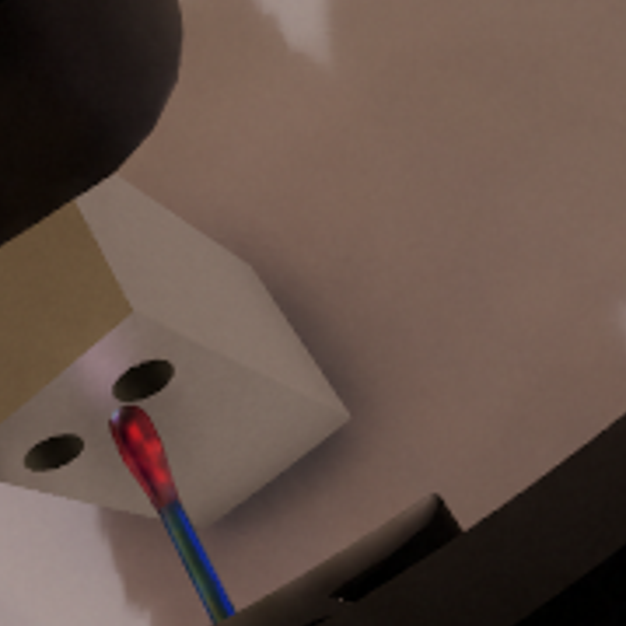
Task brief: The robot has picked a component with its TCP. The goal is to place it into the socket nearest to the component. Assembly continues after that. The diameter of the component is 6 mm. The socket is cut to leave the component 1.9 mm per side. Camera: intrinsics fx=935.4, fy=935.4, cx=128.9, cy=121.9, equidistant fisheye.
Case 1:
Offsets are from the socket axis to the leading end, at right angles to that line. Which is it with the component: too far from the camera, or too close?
Too far from the camera, 2.4 mm.
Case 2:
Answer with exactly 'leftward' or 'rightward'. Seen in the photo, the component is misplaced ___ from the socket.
leftward
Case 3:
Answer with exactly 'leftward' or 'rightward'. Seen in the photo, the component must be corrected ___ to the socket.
rightward
